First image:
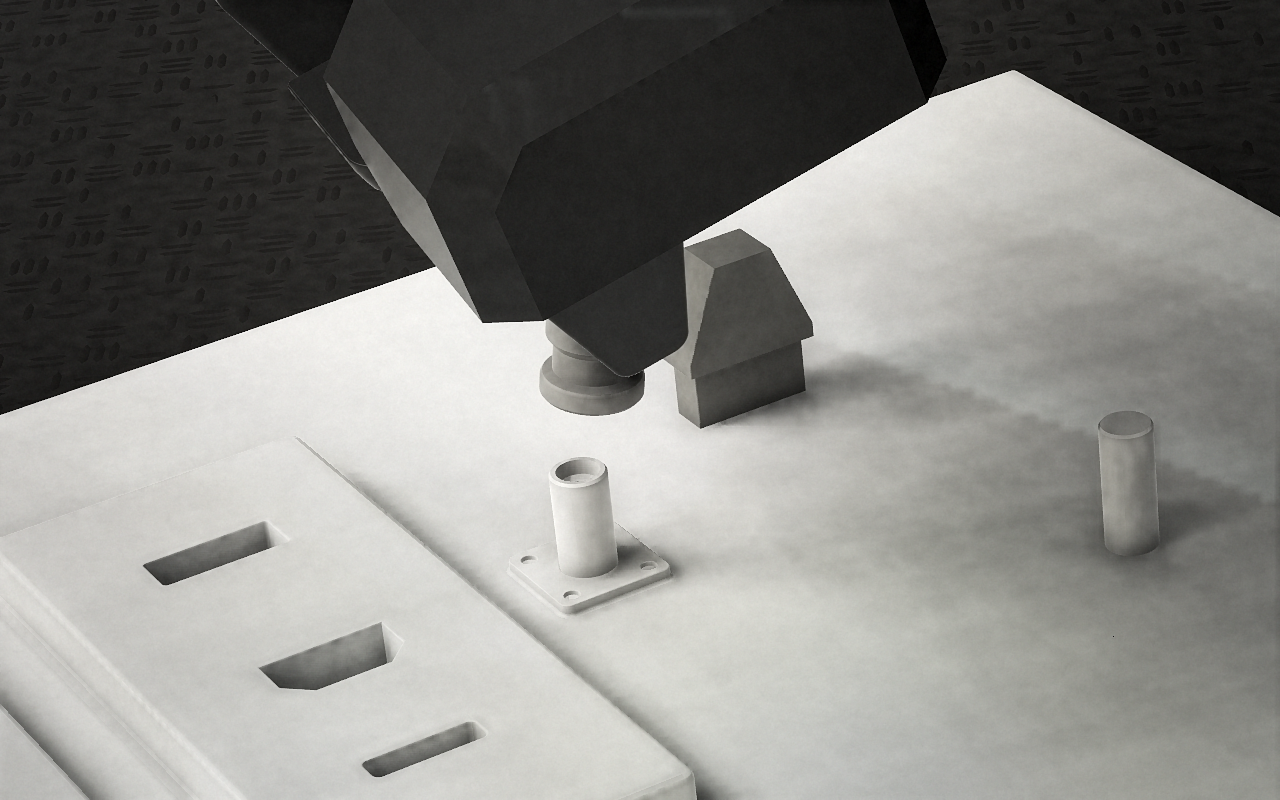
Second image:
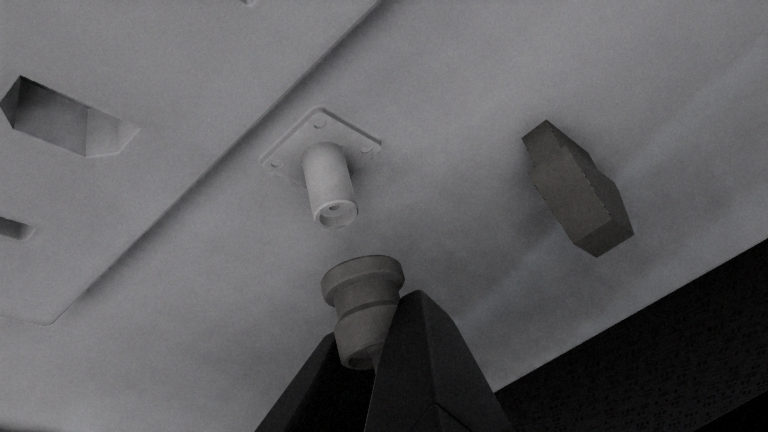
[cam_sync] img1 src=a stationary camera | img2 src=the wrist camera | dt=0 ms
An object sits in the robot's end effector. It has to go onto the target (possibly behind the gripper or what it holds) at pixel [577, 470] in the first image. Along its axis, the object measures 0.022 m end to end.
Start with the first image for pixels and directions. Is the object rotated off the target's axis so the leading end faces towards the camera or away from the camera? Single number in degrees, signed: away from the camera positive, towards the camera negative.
1

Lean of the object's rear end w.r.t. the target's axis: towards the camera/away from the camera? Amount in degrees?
Towards, 1°

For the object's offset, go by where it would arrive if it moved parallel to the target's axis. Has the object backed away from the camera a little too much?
Yes

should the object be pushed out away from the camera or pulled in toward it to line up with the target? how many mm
pulled in toward the camera, 1.1 mm

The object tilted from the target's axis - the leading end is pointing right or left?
Left
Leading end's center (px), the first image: (591, 391)
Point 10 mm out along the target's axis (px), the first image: (570, 407)
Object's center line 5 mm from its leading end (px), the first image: (592, 359)
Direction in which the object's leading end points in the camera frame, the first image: [-0.04, 0.87, 0.48]
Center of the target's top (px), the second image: (336, 216)
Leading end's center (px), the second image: (360, 274)
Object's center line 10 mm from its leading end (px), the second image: (373, 326)
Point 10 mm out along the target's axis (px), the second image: (346, 260)
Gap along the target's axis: 11.4 mm
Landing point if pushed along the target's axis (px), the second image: (348, 223)
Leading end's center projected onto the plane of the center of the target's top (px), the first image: (600, 463)
